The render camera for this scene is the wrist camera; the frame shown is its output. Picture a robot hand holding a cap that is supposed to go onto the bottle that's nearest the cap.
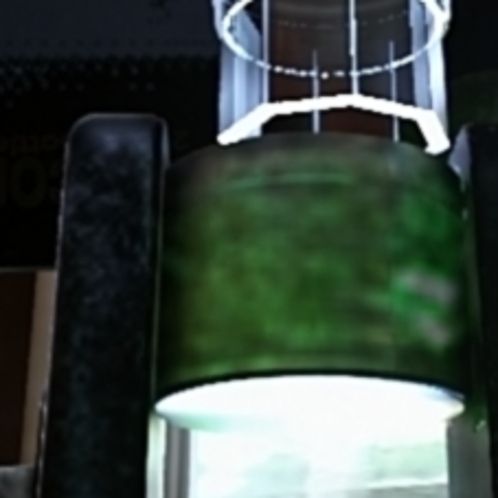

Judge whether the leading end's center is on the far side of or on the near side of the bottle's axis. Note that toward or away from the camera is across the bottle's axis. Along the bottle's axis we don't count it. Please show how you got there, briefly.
Leading end at (309, 187), bottle at (335, 142)
Gap along the axis ≈ 5.8 mm
Pushed straight on, it lands at (308, 122)
Its miss has a component of 20.4 px to the near side
Scale that way ≈ 4.31 px/mm
Offset = 20.4 / 4.31 = 4.7 mm
Final answer: near side
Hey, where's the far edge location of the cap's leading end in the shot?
(311, 235)
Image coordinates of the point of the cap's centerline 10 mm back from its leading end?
(310, 308)
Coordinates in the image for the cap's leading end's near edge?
(307, 130)
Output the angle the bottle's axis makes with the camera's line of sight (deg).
69
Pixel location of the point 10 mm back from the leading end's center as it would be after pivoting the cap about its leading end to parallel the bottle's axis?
(311, 308)
